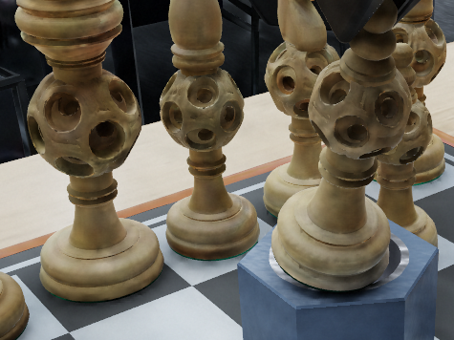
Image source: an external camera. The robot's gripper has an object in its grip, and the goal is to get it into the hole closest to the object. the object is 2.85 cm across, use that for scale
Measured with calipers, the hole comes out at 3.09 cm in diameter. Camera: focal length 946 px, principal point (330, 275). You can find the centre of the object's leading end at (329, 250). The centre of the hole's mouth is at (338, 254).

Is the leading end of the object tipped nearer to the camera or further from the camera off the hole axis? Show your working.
If it were straight, the object would be seen about 60° from end-on
It's seen about 47° from end-on
Its top leans 60 - 47 = 13° nearer to the camera, so its leading end points further from the camera
=> further

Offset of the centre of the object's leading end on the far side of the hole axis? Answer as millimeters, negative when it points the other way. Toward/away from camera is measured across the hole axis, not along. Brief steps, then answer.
Leading end at (329, 250), hole at (338, 254)
Gap along the axis ≈ 5.1 mm
Pushed straight in, it lands at (330, 268)
Its miss has a component of 13.8 px nearer to the camera
Scale that way ≈ 2.1 px/mm
Offset = 13.8 / 2.1 = 6.6 mm
=> -6.6

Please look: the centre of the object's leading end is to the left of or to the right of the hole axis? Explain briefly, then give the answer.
Leading end at (329, 250), hole at (338, 254)
Gap along the axis ≈ 5.1 mm
Pushed straight in, it lands at (330, 268)
Its miss has a component of 8.9 px to the left
Scale that way ≈ 4.08 px/mm
Offset = 8.9 / 4.08 = 2.2 mm
=> left

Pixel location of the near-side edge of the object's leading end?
(328, 294)

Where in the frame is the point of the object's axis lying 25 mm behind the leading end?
(345, 169)

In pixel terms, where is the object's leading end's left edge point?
(269, 244)

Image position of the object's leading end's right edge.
(389, 256)

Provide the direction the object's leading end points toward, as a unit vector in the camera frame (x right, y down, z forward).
[-0.14, 0.70, 0.70]

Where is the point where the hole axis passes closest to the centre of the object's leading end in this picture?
(338, 236)
